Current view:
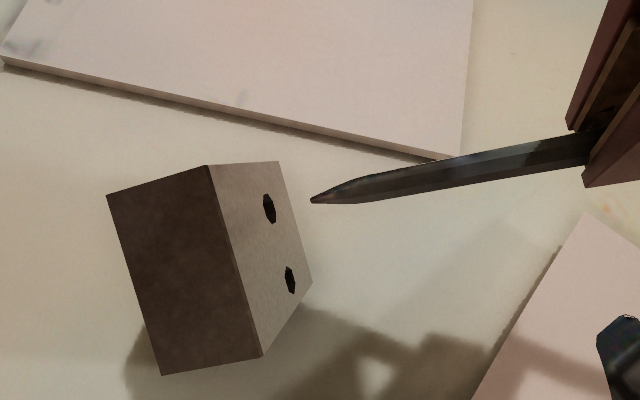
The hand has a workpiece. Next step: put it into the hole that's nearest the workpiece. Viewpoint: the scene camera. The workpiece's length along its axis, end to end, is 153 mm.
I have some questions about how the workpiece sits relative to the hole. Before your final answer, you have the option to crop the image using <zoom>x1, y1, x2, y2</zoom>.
<zoom>220, 130, 400, 310</zoom>
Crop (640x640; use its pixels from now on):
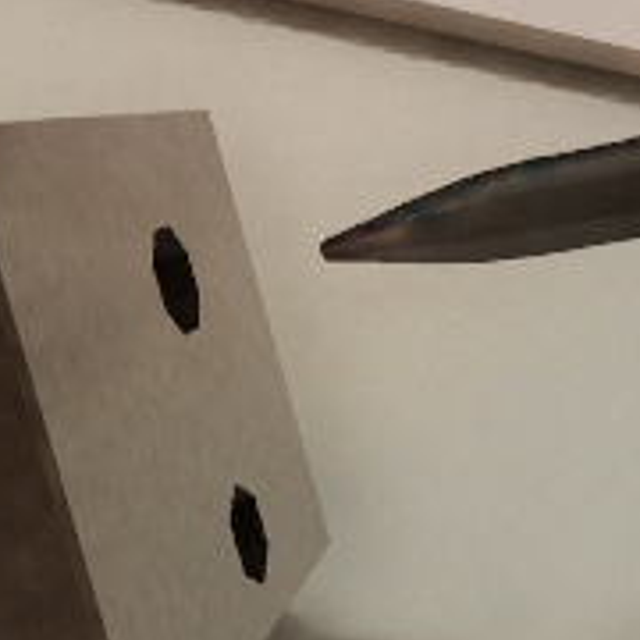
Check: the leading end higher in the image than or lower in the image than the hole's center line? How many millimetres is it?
lower, 0.8 mm
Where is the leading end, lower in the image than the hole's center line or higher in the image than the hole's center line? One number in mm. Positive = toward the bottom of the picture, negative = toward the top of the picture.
0.8
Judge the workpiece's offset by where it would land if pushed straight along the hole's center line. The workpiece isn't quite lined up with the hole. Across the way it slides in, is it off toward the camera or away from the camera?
away
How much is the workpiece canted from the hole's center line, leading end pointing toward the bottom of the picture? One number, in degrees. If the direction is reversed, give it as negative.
-3
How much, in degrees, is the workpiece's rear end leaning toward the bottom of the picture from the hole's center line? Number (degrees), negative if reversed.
3
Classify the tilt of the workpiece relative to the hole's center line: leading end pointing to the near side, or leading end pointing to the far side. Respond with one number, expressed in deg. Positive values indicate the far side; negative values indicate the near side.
10
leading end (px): (321, 251)
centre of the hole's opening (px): (176, 280)
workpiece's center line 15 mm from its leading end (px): (498, 214)
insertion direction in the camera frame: [-0.94, 0.25, 0.21]
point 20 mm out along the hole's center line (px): (416, 215)
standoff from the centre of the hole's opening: 11.4 mm
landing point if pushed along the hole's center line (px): (190, 286)
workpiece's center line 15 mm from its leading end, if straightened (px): (503, 203)
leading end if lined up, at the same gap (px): (311, 244)
